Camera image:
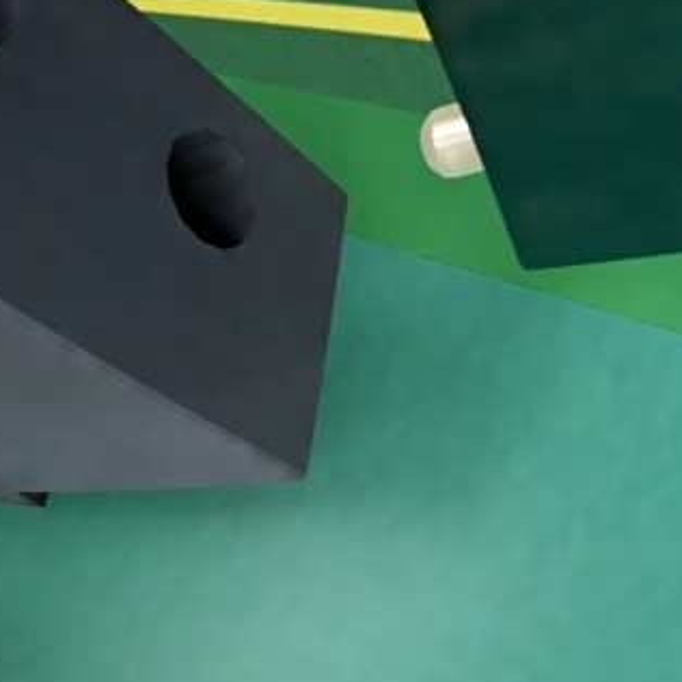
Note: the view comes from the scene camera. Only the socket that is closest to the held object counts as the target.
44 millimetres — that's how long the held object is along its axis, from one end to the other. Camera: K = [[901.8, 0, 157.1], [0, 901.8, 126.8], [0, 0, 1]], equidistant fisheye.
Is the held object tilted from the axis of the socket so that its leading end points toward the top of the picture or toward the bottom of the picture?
Up
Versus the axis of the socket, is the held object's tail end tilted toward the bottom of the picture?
Yes
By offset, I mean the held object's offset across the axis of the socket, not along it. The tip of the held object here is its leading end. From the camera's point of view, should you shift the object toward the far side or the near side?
The near side
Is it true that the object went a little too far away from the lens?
Yes
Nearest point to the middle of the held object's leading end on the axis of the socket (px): (400, 116)
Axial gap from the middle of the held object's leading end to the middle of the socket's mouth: 20.1 mm
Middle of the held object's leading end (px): (429, 147)
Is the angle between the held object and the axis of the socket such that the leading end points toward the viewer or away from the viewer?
Toward
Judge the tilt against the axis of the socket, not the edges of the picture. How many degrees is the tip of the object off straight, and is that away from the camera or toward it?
5°, toward the camera
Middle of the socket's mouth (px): (213, 187)
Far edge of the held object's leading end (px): (440, 142)
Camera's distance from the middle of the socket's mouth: 8.2 cm
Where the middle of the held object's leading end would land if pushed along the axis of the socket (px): (244, 211)
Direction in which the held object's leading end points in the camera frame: [-0.76, 0.24, 0.60]
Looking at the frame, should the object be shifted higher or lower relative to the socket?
Higher
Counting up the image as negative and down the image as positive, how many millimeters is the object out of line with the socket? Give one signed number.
+3.1 mm
